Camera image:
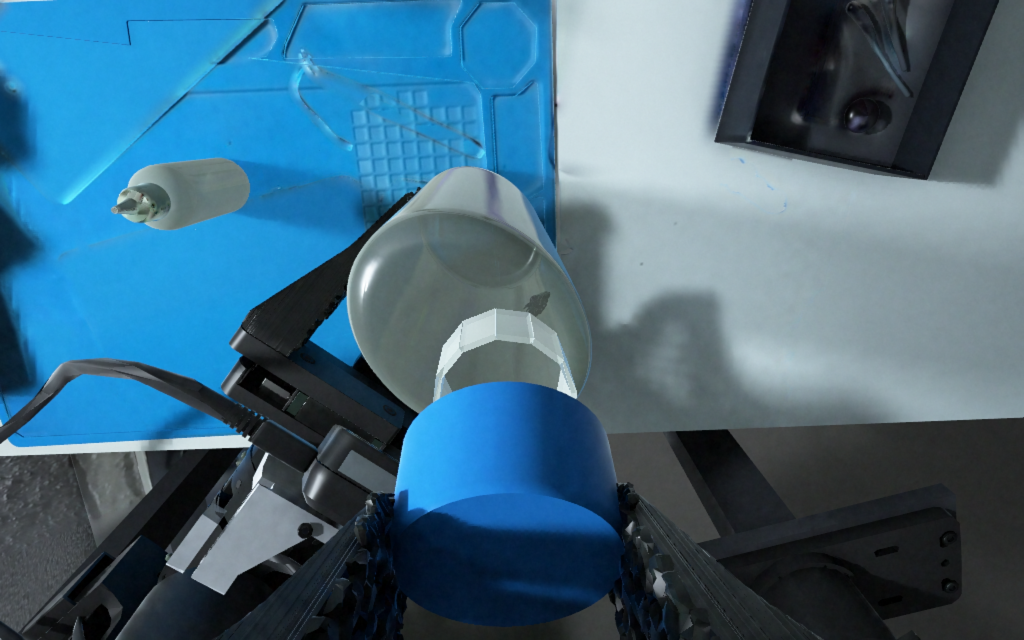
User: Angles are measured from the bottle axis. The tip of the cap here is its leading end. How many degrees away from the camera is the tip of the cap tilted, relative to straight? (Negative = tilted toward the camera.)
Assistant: -16.6°
